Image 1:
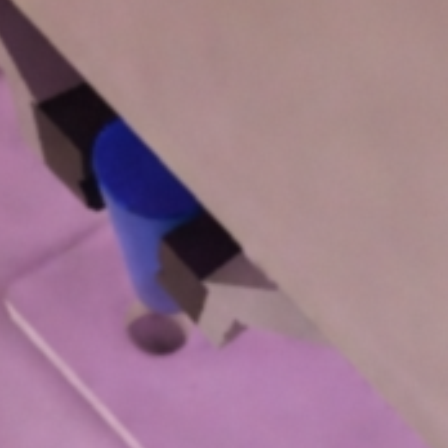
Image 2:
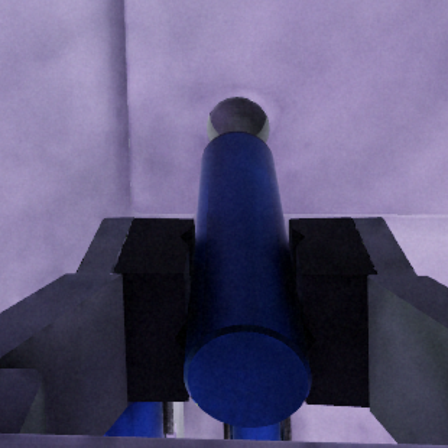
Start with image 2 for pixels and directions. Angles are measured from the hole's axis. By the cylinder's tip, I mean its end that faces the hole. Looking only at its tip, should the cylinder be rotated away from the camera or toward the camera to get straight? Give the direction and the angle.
Away from the camera, 10°
